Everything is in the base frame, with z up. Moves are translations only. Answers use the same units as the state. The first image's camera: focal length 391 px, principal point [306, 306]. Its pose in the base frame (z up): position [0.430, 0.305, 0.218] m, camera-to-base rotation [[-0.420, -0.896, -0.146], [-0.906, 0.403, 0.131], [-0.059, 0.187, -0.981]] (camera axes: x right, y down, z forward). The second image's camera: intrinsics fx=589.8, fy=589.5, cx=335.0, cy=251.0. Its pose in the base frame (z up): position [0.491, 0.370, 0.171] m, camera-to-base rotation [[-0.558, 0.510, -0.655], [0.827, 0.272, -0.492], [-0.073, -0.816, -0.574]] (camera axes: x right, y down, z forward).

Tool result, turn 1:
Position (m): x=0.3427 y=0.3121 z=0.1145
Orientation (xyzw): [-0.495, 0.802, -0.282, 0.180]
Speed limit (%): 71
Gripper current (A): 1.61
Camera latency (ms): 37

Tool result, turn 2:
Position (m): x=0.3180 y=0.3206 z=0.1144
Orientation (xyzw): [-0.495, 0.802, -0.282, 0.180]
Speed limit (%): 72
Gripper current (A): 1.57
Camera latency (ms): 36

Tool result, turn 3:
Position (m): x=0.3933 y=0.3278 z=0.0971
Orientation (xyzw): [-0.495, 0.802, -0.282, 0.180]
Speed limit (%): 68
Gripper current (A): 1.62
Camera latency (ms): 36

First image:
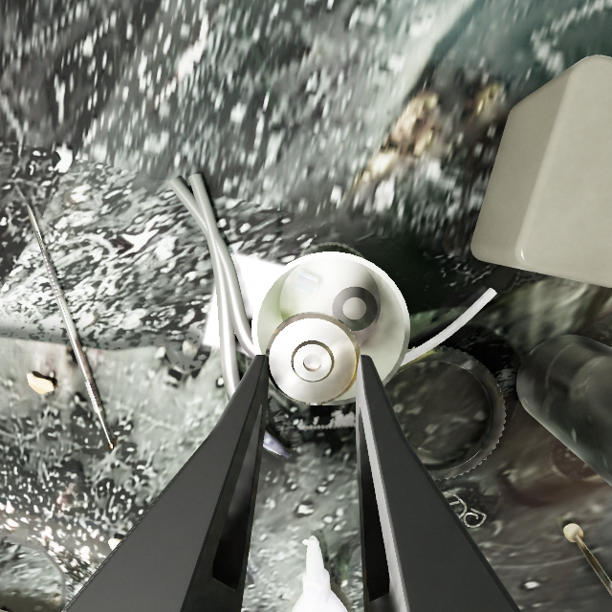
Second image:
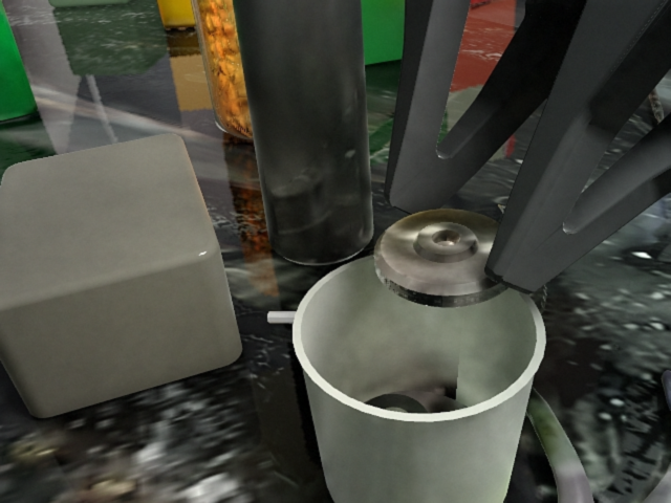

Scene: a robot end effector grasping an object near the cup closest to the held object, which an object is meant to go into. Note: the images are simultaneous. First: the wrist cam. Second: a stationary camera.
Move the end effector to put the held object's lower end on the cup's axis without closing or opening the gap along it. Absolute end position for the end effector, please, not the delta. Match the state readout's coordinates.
x=0.3944 y=0.3211 z=0.0971
